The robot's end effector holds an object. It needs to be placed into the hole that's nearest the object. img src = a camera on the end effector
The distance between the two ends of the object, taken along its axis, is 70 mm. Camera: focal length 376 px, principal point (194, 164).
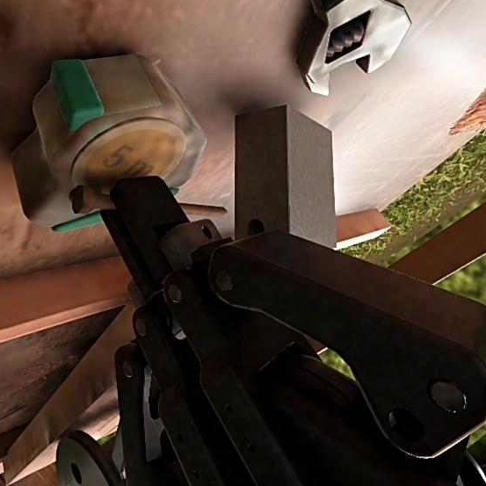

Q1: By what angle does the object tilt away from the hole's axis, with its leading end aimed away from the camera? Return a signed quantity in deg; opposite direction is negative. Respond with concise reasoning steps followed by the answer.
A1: If it were straight, the object would be seen about 35° from end-on
It's seen about 46° from end-on
Its tail end leans 46 - 35 = 11° away from the camera, so its leading end points towards the camera
So: -11

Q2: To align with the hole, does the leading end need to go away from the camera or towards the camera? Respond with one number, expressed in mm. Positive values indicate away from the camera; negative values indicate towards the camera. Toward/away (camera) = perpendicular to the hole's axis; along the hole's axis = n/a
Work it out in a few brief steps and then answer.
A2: Leading end at (229, 212), hole at (255, 228)
Gap along the axis ≈ 19.1 mm
Pushed straight in, it lands at (251, 214)
Its miss has a component of 4.6 px away from the camera
Scale that way ≈ 1.8 px/mm
Offset = 4.6 / 1.8 = 2.6 mm
So: -2.6

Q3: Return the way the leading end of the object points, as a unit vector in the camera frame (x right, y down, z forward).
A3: [0.77, 0.14, 0.62]

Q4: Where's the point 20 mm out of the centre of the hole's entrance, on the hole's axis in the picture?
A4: (232, 227)
